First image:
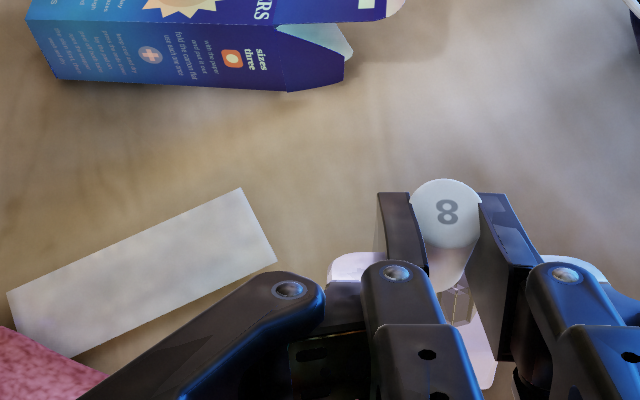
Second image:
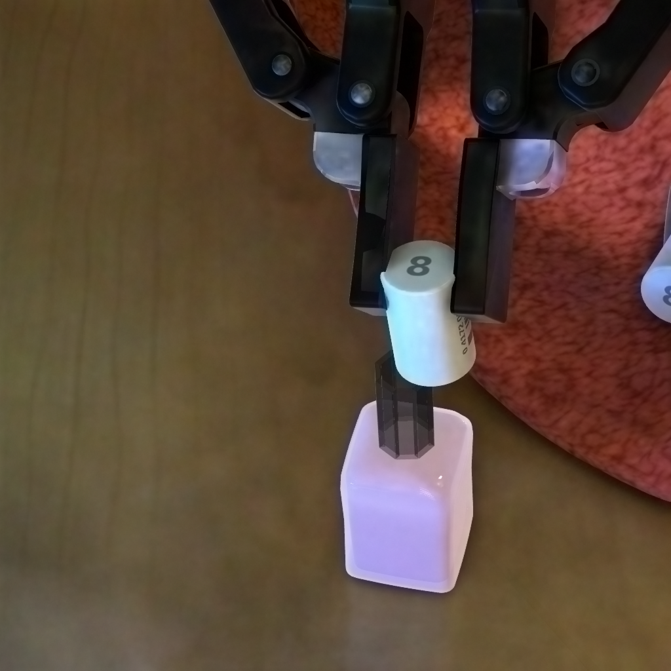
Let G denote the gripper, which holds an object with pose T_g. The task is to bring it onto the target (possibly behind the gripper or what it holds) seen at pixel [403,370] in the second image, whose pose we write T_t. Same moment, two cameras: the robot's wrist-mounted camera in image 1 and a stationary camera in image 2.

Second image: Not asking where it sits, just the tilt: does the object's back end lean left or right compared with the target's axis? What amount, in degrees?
left, 6 deg
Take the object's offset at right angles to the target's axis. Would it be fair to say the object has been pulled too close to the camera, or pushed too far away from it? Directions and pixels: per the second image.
pulled
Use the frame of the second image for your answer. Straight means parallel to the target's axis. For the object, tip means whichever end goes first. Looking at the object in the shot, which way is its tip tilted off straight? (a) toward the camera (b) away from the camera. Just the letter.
a
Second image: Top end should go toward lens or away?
toward
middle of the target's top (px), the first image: (458, 270)
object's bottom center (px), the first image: (429, 259)
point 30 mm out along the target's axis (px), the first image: (465, 216)
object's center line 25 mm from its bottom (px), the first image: (445, 217)
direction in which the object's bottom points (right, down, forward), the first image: [-0.01, 0.45, 0.89]
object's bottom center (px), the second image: (435, 357)
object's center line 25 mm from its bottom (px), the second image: (421, 274)
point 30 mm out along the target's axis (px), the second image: (400, 278)
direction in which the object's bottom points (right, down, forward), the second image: [0.15, 0.71, 0.69]
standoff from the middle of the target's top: 6.5 mm
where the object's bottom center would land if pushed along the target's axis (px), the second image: (436, 377)
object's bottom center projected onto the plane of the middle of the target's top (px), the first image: (428, 270)
